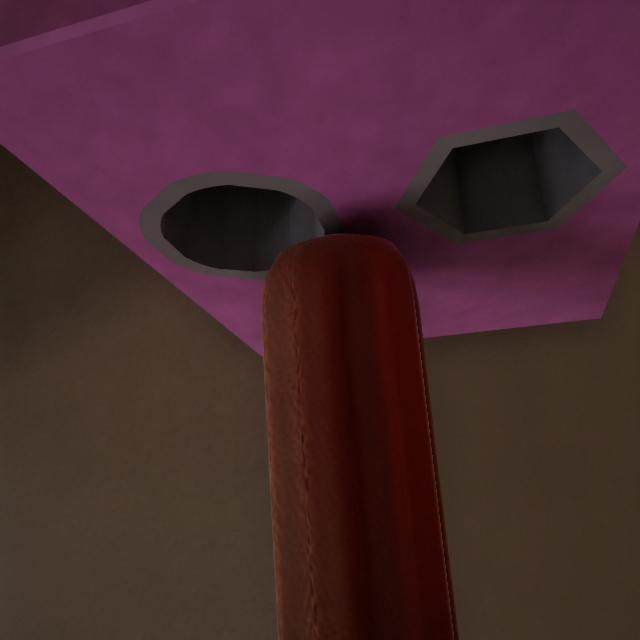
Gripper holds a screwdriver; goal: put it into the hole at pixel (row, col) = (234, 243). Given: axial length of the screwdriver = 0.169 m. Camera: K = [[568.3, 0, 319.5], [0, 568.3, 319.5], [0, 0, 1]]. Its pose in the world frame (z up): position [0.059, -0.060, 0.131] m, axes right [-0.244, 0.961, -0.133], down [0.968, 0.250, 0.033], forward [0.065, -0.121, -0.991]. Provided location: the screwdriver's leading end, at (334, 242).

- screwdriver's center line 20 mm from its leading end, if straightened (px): (338, 408)
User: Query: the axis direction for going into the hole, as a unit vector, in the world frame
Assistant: [-0.87, -0.29, -0.41]
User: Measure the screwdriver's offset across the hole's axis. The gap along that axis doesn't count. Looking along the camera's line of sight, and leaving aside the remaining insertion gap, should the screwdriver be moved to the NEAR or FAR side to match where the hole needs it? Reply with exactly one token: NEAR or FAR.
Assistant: FAR
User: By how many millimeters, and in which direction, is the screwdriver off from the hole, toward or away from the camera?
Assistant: 0.9 mm toward the camera
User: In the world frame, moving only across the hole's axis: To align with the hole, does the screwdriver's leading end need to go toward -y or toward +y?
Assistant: -y
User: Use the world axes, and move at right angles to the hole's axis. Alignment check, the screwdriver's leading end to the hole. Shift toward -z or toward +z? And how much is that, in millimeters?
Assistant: 1.2 mm +z
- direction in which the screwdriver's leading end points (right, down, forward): [-0.08, -0.97, 0.23]
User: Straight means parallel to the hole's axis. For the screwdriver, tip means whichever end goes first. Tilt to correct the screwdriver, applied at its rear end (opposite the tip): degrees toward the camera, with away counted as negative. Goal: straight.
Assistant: 9°
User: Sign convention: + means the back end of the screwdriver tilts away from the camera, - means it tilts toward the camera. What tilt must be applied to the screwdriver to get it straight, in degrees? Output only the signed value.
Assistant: -9
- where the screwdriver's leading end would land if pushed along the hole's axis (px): (334, 232)
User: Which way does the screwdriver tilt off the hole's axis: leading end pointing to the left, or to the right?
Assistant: left
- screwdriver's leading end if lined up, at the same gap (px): (243, 244)
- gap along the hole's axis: 1.4 mm
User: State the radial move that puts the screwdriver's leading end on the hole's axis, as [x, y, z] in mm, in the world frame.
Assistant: [2.9, -10.4, 1.2]
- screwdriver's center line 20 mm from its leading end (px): (349, 413)
